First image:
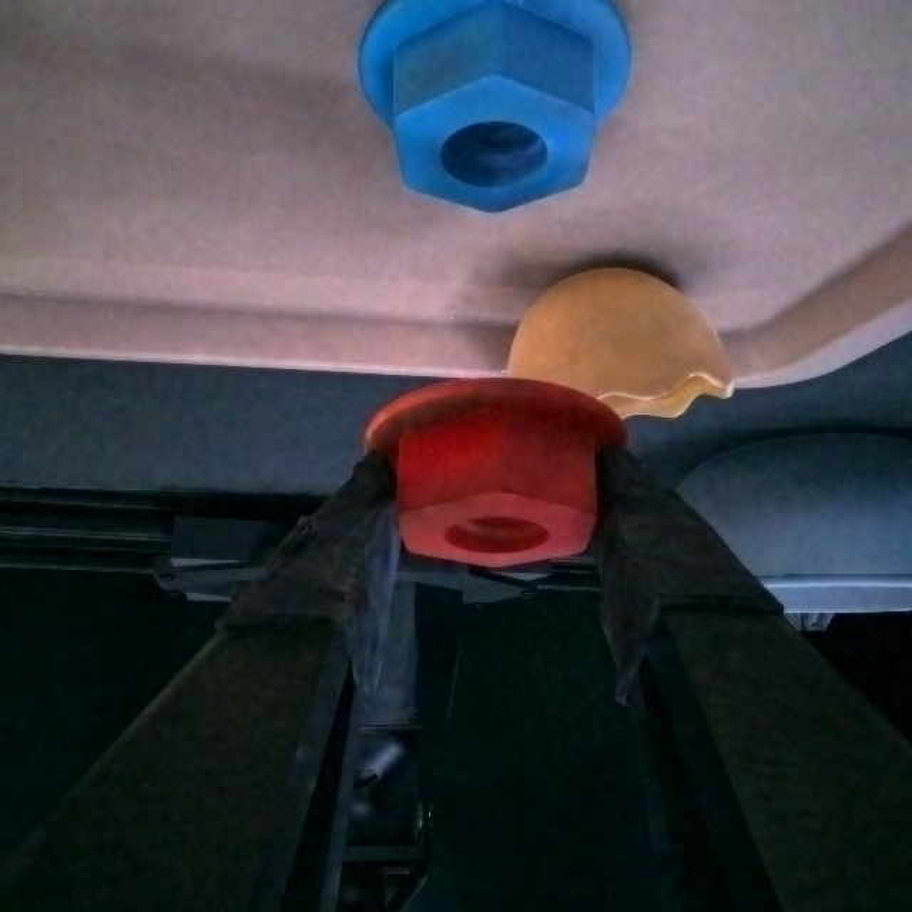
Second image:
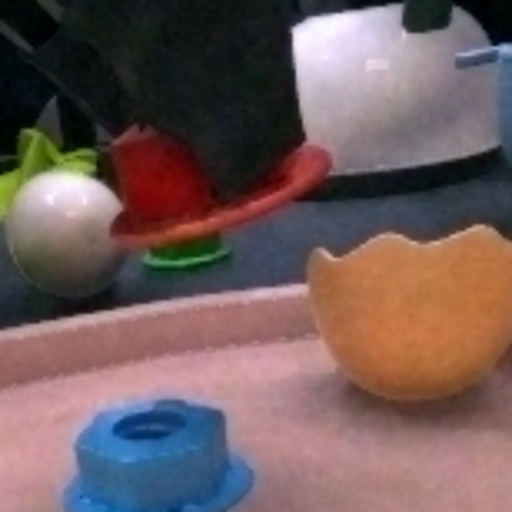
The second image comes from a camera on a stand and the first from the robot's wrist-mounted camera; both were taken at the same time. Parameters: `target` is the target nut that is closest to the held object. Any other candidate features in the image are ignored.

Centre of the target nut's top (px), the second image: (149, 424)
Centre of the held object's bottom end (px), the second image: (219, 203)
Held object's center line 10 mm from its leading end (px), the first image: (495, 512)
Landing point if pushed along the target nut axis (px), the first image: (494, 223)
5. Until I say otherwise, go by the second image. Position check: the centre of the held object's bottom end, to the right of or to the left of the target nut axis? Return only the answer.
Right
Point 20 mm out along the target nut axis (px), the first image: (494, 305)
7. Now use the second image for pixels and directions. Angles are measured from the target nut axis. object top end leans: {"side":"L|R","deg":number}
{"side":"L","deg":11}
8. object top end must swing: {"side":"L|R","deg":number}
{"side":"R","deg":11}
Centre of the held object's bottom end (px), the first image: (495, 442)
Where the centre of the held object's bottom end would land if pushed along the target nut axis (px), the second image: (233, 406)
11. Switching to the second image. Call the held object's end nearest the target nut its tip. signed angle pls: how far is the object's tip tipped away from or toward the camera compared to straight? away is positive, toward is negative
+3°
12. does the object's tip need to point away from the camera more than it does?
no
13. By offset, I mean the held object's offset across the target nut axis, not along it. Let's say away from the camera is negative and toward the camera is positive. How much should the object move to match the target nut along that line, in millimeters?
+4.0 mm
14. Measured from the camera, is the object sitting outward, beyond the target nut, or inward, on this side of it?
Outward
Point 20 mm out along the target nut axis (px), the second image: (133, 305)
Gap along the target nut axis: 32.4 mm
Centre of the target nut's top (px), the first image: (493, 157)
